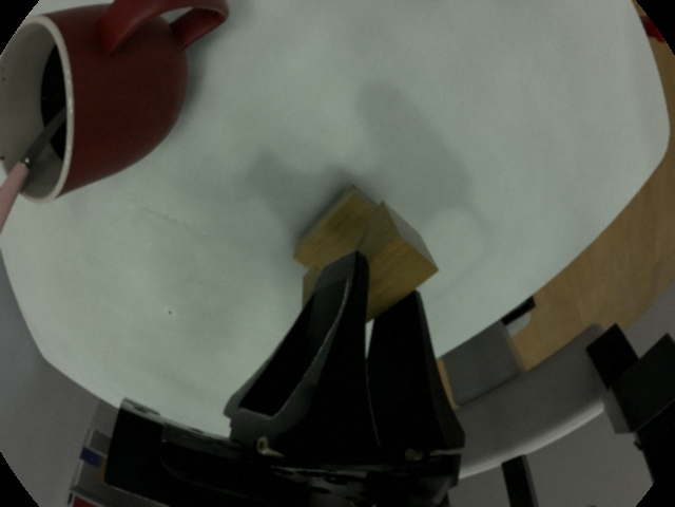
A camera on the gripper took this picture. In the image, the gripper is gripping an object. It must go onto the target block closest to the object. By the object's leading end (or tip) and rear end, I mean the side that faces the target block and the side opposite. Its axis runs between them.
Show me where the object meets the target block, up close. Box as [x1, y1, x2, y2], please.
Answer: [260, 160, 490, 390]
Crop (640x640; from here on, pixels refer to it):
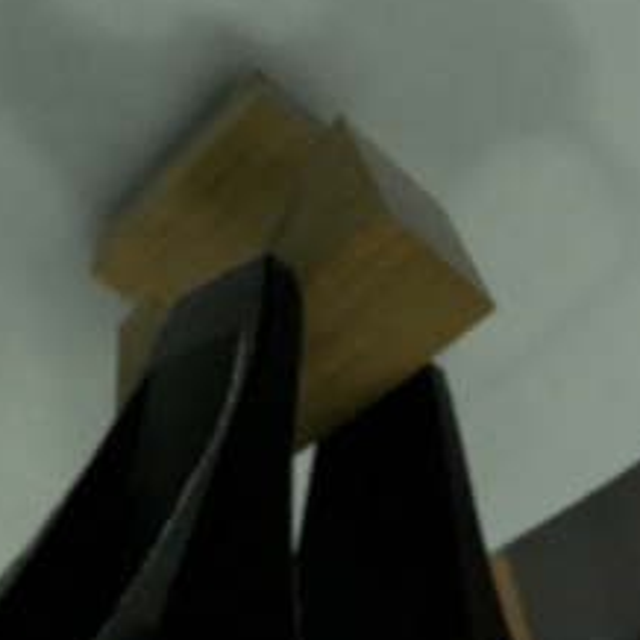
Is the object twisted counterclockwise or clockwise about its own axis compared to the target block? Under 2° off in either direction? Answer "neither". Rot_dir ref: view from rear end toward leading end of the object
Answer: neither
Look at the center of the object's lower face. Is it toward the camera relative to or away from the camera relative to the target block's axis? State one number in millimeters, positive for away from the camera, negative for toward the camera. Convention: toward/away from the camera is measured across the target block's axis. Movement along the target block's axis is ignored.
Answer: -6.2
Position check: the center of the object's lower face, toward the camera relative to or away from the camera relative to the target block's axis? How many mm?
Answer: Toward, 6.2 mm
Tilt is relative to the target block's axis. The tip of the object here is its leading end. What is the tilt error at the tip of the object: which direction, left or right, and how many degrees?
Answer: Left, 4°
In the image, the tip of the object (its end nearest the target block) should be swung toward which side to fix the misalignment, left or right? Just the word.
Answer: right
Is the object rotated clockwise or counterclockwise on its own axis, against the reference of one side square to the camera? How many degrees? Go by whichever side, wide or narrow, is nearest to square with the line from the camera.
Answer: Counterclockwise, 35°
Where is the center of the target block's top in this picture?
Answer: (218, 226)
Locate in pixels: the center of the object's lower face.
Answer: (277, 268)
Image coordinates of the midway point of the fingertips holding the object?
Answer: (323, 334)
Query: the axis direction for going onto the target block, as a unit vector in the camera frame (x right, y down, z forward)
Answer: [-0.01, -0.59, 0.81]
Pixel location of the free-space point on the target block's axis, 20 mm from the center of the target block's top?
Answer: (219, 284)
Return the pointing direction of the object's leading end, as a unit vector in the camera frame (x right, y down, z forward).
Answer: [-0.08, -0.61, 0.79]
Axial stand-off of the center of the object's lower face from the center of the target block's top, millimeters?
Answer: 24.8 mm
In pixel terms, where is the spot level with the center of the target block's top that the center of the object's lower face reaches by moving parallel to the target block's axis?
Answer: (267, 198)
